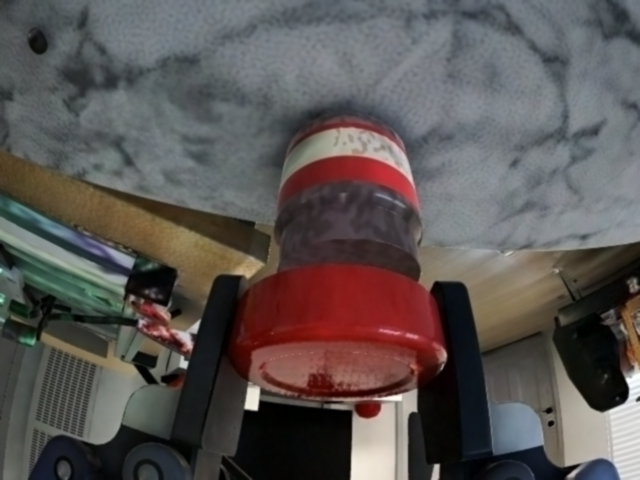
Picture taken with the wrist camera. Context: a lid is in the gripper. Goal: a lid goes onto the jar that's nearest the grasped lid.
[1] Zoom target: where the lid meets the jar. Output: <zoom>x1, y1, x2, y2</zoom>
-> <zoom>170, 130, 510, 470</zoom>
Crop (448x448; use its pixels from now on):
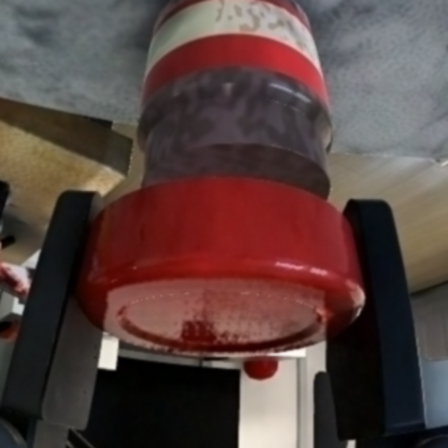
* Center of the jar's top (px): (235, 198)
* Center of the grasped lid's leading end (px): (221, 255)
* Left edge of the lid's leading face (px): (94, 251)
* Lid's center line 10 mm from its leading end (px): (219, 311)
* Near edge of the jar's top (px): (237, 142)
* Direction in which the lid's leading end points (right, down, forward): [0.05, -0.74, 0.67]
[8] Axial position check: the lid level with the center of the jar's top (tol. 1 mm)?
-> No
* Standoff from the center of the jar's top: 16.4 mm
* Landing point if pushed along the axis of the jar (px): (222, 172)
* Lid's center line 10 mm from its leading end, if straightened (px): (219, 313)
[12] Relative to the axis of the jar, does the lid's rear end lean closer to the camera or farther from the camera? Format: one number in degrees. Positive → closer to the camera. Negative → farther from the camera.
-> +7
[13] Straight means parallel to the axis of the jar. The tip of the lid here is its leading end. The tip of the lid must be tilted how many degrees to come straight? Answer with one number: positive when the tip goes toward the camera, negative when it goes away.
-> +7°
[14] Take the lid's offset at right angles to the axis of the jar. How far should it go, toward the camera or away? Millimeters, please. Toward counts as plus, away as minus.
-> -10.6 mm
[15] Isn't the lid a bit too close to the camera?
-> Yes
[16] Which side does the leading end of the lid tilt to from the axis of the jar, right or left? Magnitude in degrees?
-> 0 deg
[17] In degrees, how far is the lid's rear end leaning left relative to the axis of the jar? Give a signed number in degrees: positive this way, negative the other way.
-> 0
